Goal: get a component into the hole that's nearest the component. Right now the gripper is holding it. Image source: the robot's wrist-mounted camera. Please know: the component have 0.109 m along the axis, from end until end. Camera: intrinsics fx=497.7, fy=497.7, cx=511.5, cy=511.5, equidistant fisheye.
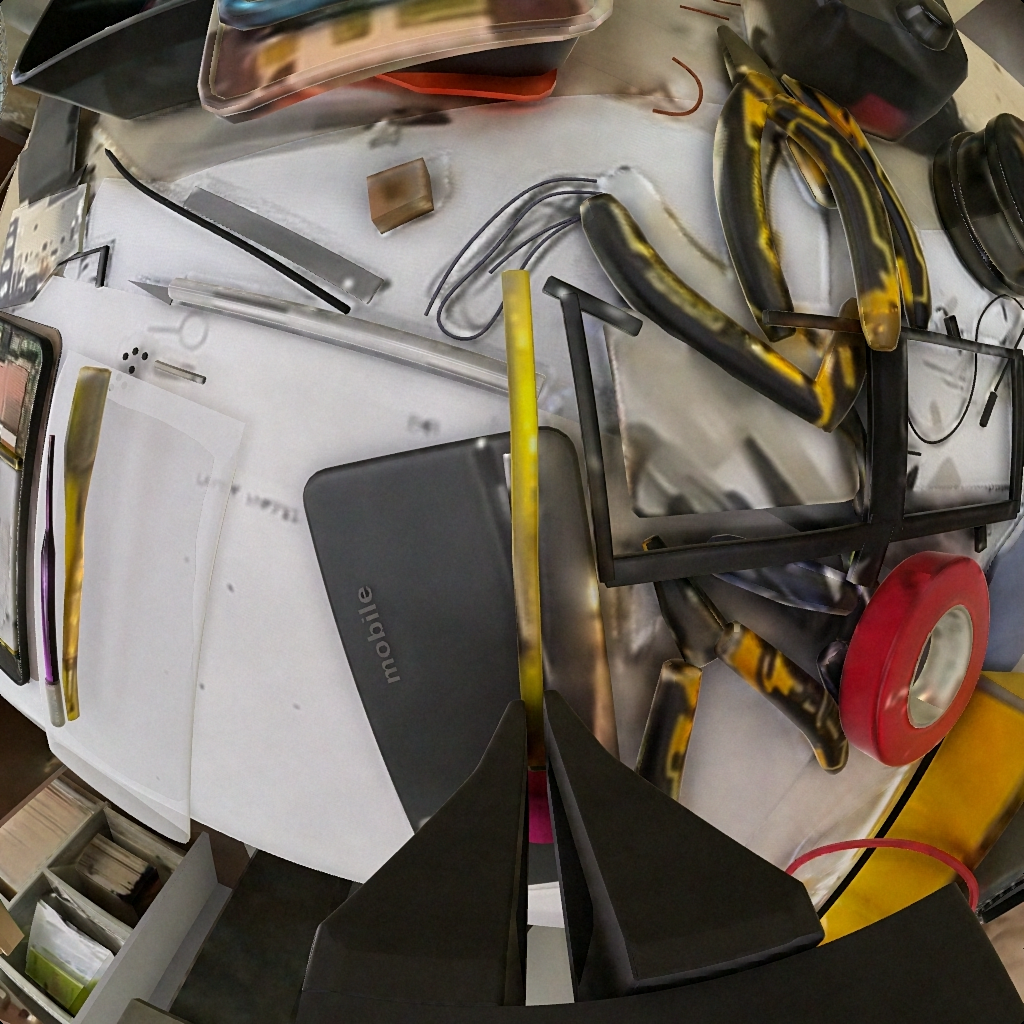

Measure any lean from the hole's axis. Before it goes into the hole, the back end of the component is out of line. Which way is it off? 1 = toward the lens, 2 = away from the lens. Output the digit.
1
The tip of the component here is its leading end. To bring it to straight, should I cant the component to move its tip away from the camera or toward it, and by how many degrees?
Tip toward the camera, 6°
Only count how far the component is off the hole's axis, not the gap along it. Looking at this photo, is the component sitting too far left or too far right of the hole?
It's sitting too far left.
